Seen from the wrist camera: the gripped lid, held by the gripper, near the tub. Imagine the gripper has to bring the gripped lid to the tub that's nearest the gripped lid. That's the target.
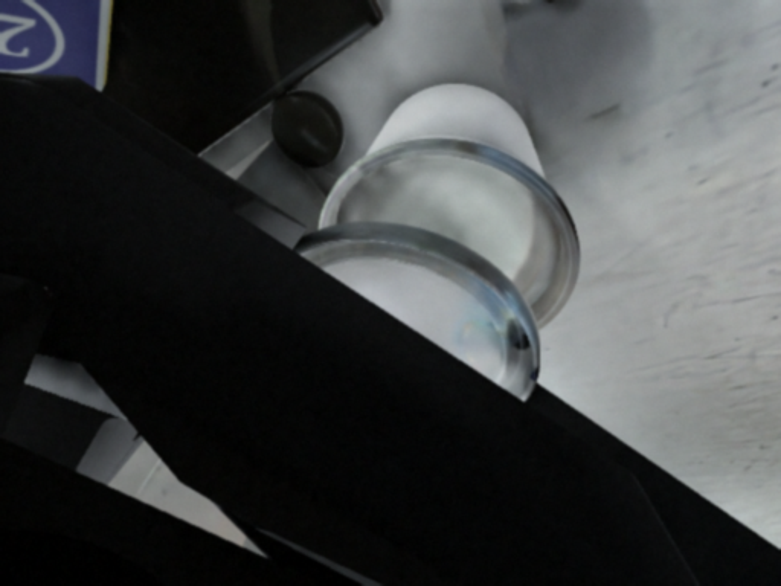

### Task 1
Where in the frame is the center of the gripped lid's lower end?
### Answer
(396, 335)
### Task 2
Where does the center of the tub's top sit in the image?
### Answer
(438, 269)
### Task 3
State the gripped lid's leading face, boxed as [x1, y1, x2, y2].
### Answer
[270, 219, 540, 412]
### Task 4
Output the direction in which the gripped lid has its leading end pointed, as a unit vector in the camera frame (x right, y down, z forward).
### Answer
[0.26, -0.66, 0.70]
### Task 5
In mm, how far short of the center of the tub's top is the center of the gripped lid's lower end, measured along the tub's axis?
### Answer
30 mm
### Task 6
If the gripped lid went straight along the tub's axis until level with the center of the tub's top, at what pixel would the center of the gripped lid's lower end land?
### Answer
(415, 275)
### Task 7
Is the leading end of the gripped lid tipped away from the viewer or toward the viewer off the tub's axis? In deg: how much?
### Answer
0°
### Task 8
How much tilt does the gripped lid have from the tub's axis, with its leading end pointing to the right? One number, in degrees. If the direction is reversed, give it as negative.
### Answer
1
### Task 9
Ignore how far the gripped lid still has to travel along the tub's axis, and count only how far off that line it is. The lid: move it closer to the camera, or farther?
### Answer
Closer
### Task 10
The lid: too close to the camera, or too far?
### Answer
Too far
